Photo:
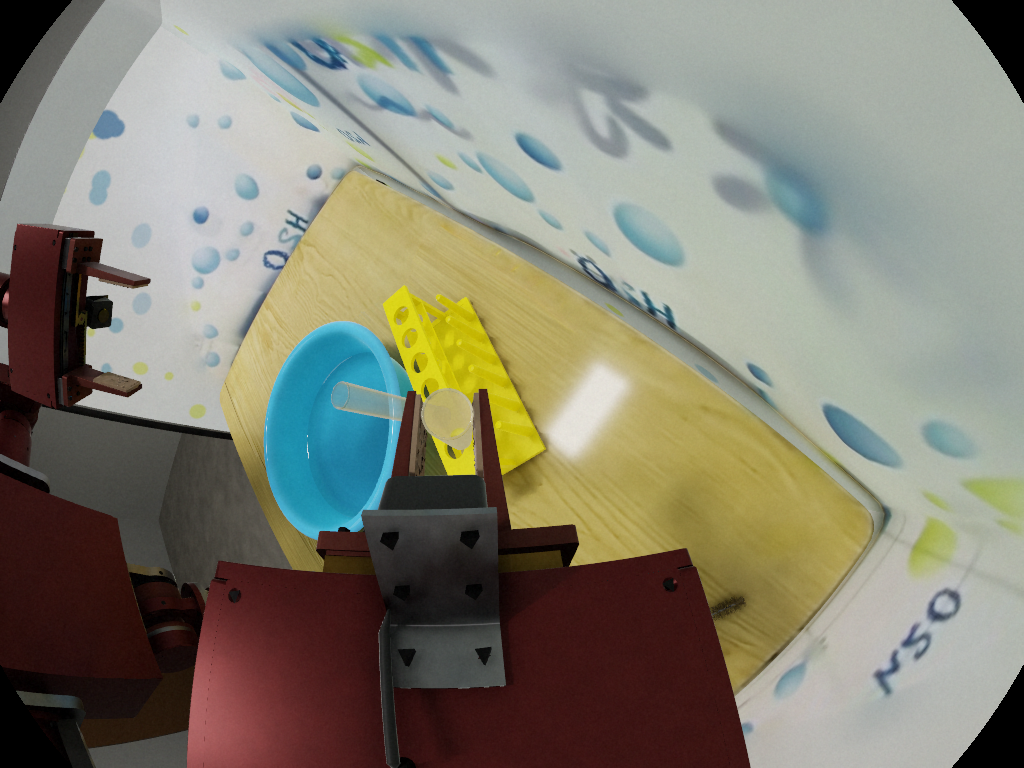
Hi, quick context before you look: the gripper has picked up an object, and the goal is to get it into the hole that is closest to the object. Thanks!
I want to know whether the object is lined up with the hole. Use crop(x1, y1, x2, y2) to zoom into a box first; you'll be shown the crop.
crop(390, 380, 520, 510)
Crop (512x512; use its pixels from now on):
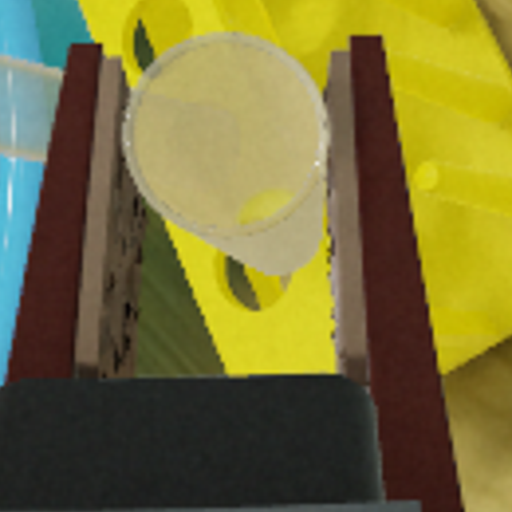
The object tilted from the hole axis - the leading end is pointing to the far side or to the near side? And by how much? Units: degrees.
31° to the far side
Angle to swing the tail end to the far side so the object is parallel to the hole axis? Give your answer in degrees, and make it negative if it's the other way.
31
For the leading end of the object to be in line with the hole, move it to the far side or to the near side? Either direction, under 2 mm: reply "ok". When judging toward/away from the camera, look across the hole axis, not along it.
far side
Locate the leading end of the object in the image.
(277, 231)
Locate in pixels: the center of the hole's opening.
(253, 264)
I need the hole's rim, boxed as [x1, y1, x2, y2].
[214, 217, 293, 311]
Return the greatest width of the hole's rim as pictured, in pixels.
95
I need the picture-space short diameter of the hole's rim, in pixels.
79
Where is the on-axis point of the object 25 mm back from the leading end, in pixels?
(274, 226)
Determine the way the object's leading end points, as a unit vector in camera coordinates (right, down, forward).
[-0.10, 0.18, 0.98]
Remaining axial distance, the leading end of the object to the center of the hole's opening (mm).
9.6 mm
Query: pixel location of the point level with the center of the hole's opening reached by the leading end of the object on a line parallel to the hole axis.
(300, 235)
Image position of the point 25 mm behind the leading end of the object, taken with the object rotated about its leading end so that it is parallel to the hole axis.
(212, 222)
